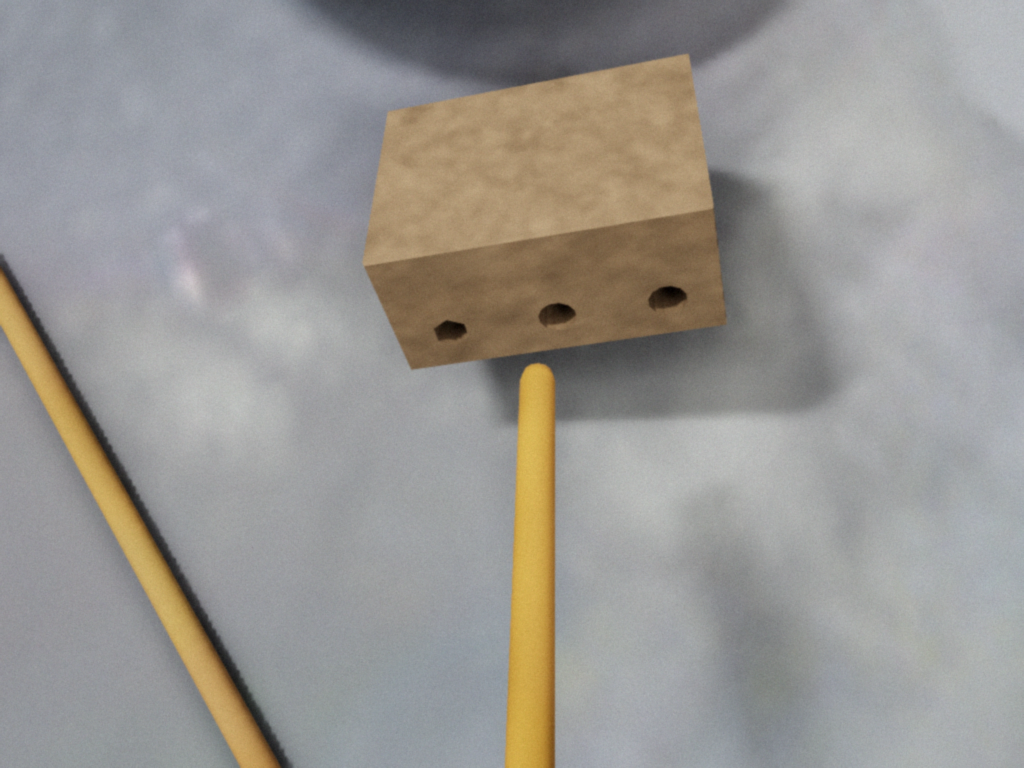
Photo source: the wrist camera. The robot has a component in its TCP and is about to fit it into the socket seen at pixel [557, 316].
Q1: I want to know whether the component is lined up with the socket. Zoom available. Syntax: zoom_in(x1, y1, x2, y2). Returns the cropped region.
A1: zoom_in(350, 150, 700, 500)
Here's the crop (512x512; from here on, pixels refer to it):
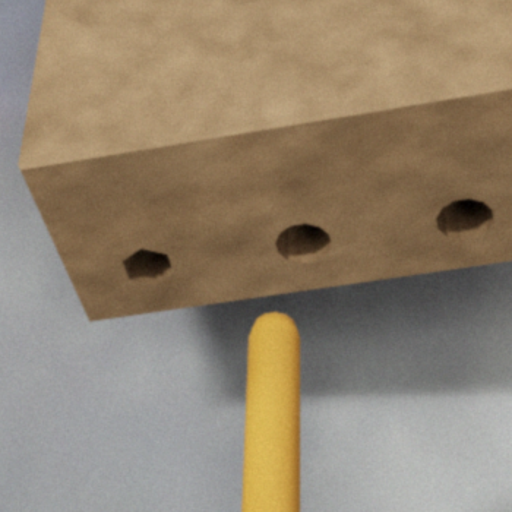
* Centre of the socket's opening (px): (303, 243)
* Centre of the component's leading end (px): (274, 325)
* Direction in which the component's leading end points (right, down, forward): [0.03, -0.77, 0.64]
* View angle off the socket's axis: 45.3 degrees
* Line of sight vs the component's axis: 49.8 degrees
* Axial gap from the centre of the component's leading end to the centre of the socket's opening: 23 mm
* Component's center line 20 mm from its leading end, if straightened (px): (273, 450)
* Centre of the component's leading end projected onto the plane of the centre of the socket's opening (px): (275, 199)

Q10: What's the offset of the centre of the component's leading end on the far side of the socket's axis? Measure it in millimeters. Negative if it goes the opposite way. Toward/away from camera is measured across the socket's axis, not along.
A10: -9

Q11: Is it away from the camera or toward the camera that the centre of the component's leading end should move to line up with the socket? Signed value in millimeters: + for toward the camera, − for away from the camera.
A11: -9

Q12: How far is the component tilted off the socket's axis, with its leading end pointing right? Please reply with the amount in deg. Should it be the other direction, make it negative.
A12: 0.7

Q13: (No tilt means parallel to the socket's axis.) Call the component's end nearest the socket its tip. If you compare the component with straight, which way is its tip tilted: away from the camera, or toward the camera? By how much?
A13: Toward the camera, 1.5 degrees

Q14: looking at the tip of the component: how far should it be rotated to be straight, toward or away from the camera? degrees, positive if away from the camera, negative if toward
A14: +1.5°
